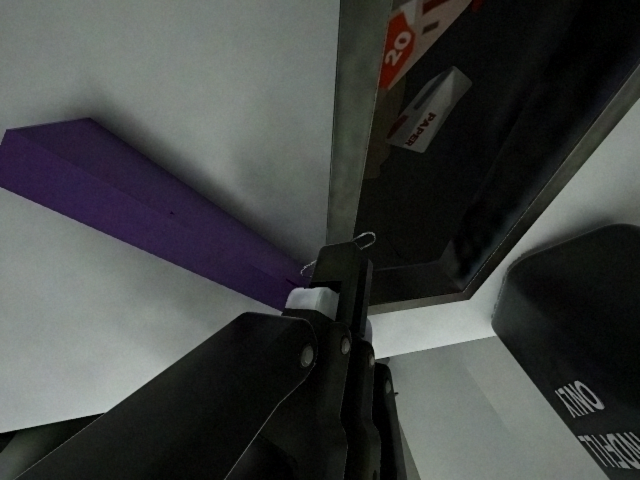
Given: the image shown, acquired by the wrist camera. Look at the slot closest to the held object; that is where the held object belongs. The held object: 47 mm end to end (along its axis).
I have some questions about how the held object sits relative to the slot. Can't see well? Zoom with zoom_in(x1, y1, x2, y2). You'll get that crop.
zoom_in(240, 230, 340, 330)
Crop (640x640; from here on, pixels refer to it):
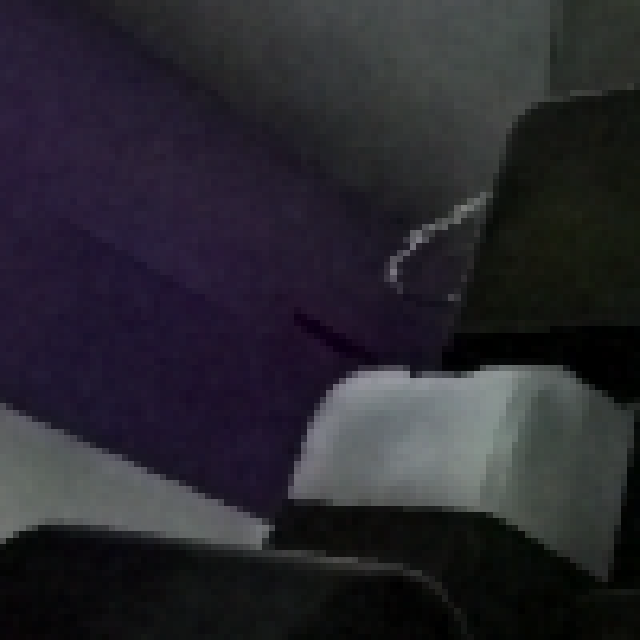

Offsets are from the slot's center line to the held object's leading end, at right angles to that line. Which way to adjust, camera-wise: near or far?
Near.

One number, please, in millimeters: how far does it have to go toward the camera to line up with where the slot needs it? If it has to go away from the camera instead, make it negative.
+2 mm

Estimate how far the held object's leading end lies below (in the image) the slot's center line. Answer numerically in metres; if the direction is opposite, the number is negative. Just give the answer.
0.000

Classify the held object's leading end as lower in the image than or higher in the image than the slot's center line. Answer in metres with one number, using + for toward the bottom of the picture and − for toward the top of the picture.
0.000

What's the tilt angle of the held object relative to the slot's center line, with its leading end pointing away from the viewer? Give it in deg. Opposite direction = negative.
-1

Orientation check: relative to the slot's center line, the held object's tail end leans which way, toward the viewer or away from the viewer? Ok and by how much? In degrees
away, 1°

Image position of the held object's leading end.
(398, 294)

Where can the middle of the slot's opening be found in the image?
(337, 342)

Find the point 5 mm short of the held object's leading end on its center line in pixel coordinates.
(443, 270)

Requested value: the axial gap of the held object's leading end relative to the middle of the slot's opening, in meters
0.006 m

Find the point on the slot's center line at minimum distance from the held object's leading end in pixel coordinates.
(390, 304)
